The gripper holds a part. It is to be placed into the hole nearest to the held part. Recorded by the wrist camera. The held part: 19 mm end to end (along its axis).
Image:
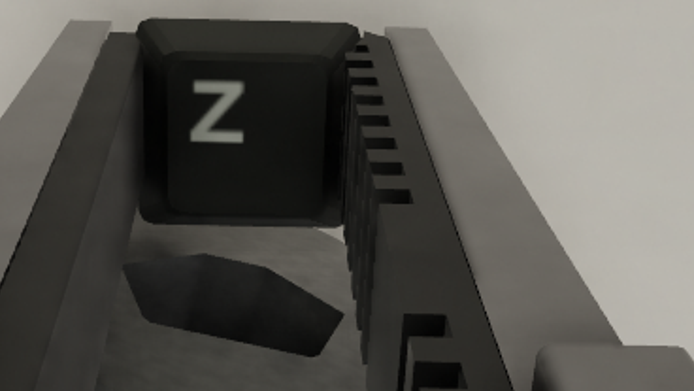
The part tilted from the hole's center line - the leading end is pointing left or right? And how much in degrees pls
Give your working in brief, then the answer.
Leading end at (244, 232)
10 mm back along its center line: (246, 124)
If it were straight, that would be at (273, 129)
The difference has a component of 27.1 px left
At about 12.05 px/mm, that's 27.1 / 12.05 = 2.2 mm
Its rear end leans asin(2.2 / 10) = 13° that way, so its leading end points right
Final answer: right, 13°
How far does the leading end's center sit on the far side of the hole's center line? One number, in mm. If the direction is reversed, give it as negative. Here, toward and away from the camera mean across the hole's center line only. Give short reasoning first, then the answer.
Leading end at (244, 232), hole at (233, 297)
Gap along the axis ≈ 2.8 mm
Pushed straight in, it lands at (236, 260)
Its miss has a component of 37.1 px farther from the camera
Scale that way ≈ 5.9 px/mm
Offset = 37.1 / 5.9 = 6.3 mm
Final answer: 6.3
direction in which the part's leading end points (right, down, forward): [-0.02, 0.92, 0.39]
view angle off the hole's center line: 59°
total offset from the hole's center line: 6.3 mm
